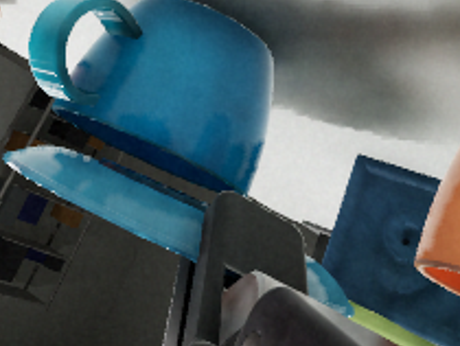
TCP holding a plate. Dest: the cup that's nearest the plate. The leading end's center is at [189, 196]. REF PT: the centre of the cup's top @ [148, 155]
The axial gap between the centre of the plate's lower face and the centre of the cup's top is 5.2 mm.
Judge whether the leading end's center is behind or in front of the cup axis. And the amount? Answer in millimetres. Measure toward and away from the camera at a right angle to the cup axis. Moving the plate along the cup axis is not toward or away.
Unclear from this view: probably between 7.0 mm in front and 18.0 mm behind. A closer look or another angle would help.
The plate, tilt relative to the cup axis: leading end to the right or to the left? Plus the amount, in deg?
1 degree left
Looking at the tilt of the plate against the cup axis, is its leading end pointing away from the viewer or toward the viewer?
toward
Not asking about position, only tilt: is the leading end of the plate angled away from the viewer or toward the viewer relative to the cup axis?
toward
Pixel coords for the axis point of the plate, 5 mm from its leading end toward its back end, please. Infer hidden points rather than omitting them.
[181, 214]
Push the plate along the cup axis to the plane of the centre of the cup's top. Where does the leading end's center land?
[197, 178]
